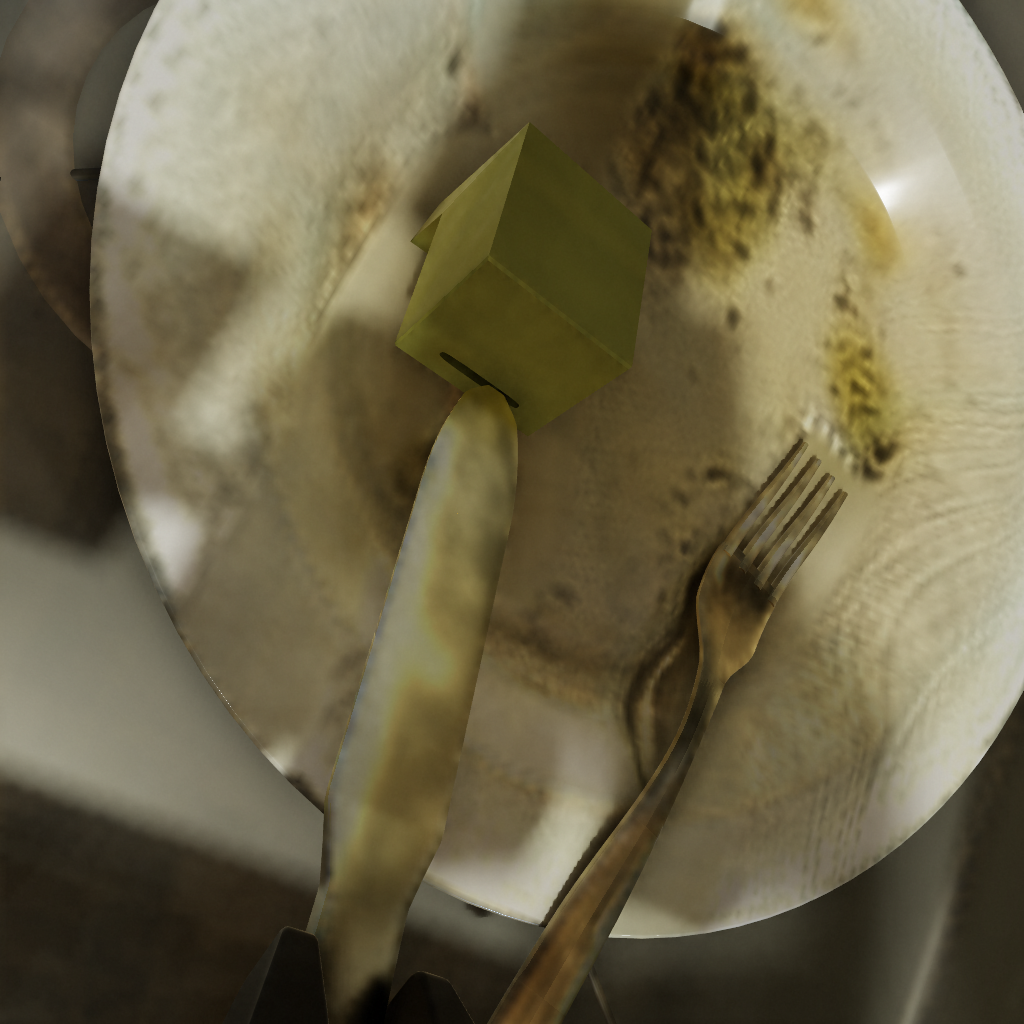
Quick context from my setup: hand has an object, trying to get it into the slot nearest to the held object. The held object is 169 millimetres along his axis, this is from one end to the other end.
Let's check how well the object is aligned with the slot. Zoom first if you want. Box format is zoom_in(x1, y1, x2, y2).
zoom_in(260, 180, 800, 720)
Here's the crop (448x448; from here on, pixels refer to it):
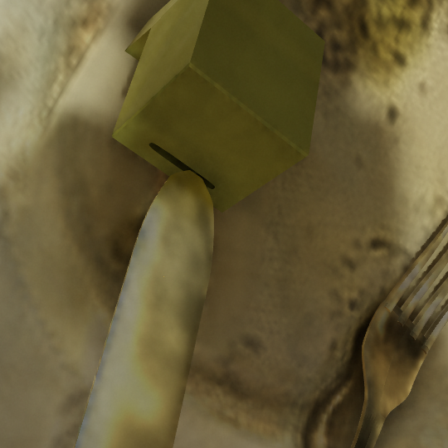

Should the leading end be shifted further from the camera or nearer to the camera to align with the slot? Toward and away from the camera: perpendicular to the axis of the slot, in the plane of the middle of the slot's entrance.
Further

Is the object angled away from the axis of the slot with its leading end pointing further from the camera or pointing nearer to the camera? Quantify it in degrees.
1.3° further
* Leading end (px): [196, 175]
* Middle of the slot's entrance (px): [182, 166]
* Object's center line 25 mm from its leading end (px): [171, 265]
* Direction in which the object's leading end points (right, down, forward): [0.18, -0.78, 0.59]
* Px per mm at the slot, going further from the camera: 3.0
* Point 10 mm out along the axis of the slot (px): [173, 198]
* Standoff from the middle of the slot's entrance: 7.0 mm
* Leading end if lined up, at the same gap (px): [176, 189]
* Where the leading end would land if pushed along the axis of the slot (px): [202, 152]
